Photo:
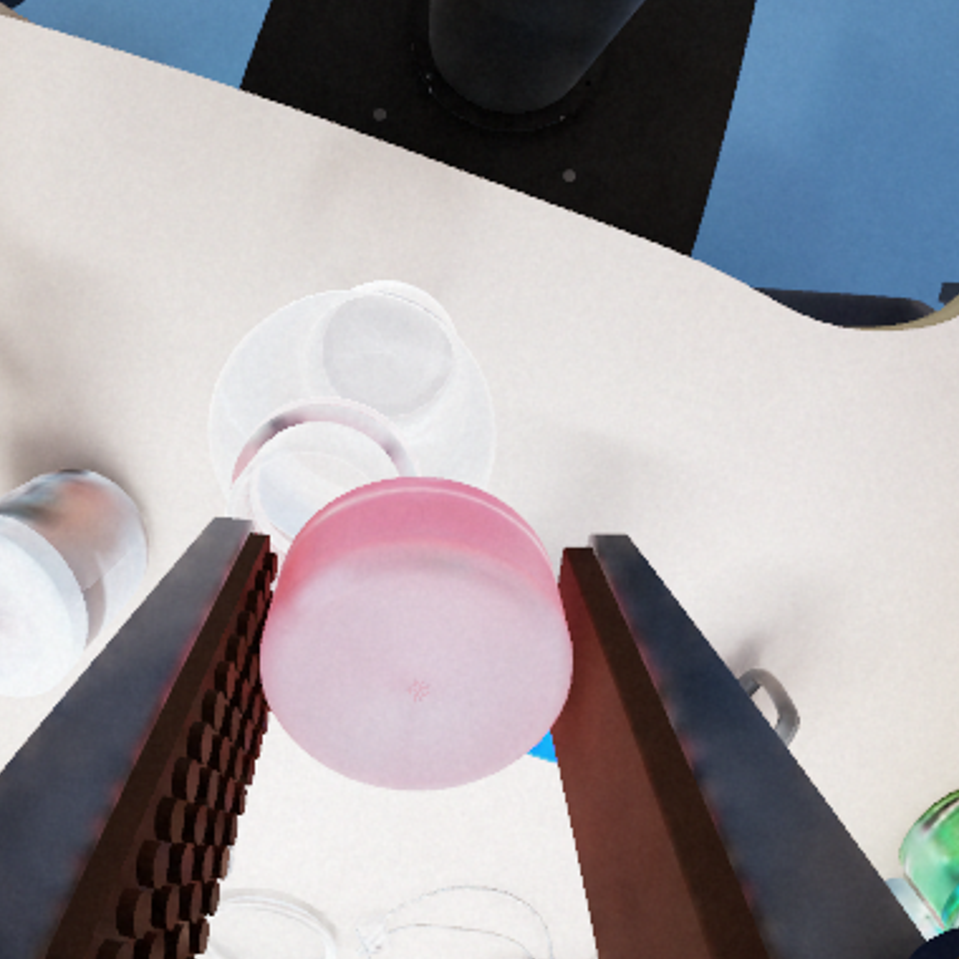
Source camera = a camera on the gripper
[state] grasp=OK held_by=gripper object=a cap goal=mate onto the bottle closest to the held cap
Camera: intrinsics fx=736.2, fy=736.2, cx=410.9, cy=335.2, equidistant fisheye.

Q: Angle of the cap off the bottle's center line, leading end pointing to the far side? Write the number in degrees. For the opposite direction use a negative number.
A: -4.1
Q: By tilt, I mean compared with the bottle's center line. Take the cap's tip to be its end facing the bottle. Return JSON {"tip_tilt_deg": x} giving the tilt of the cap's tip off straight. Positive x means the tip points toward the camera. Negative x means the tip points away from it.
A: {"tip_tilt_deg": 4.1}
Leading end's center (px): (417, 603)
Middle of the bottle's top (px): (310, 529)
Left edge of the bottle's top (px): (224, 508)
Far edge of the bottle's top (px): (295, 607)
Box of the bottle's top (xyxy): [224, 443, 400, 609]
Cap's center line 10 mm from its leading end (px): (416, 651)
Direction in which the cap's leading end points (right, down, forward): [0.01, -0.16, 0.99]
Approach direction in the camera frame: [0.01, -0.09, 1.00]
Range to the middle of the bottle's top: 10.9 cm
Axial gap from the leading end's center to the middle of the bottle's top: 23.8 mm
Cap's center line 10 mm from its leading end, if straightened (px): (416, 644)
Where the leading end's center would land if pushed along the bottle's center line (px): (418, 531)
